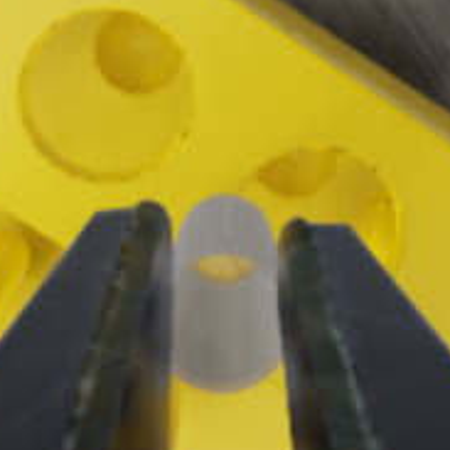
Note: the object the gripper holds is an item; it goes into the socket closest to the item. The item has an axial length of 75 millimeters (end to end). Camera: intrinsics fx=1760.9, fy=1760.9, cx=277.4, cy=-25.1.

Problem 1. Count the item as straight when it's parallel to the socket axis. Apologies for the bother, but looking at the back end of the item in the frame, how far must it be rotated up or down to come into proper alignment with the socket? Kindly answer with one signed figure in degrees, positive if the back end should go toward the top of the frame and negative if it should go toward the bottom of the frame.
-5°
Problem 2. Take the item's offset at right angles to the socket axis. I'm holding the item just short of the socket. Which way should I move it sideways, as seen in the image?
Right.
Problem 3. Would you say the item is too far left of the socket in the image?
Yes
